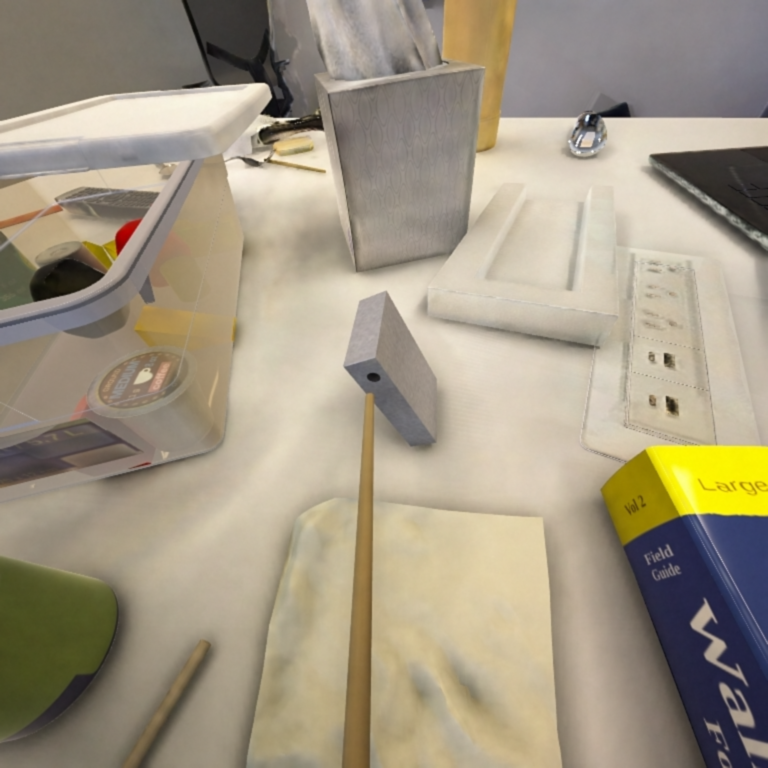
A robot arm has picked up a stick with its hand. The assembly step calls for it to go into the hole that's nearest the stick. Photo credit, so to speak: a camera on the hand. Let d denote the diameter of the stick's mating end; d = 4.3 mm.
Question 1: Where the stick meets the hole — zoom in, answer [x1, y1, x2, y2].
[310, 340, 420, 450]
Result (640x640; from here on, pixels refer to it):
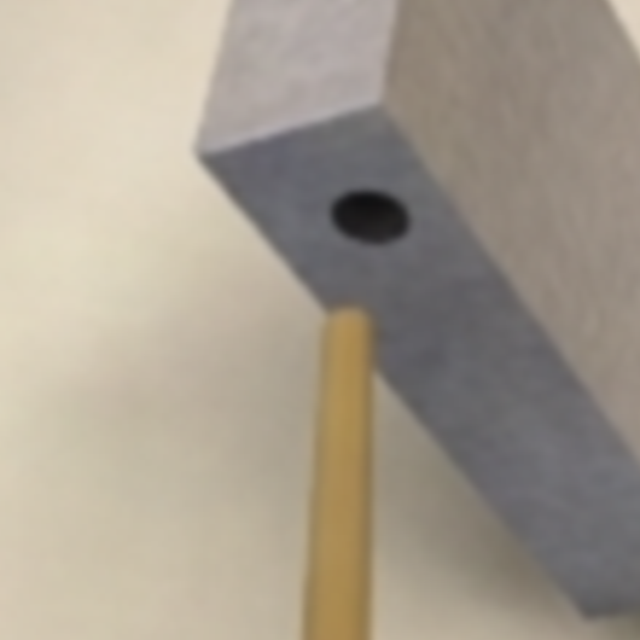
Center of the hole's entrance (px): (370, 217)
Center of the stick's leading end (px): (348, 325)
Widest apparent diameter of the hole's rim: 81 px
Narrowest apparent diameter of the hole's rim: 52 px
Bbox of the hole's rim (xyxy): [330, 190, 410, 243]
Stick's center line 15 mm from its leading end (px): (342, 480)
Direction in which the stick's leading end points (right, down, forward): [-0.01, -0.66, 0.75]

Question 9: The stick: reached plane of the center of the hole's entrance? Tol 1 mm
No
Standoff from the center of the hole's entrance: 8 mm
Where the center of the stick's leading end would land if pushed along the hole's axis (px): (361, 245)
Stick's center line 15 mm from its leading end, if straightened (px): (319, 500)

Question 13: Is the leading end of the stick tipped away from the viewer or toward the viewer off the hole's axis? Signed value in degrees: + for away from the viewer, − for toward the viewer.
10

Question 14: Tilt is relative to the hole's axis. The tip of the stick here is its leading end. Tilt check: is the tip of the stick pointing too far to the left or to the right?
left

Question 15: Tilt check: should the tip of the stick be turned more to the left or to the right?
right

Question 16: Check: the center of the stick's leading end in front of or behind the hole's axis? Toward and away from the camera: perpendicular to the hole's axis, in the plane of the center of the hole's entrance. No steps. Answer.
Behind
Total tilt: 11 deg
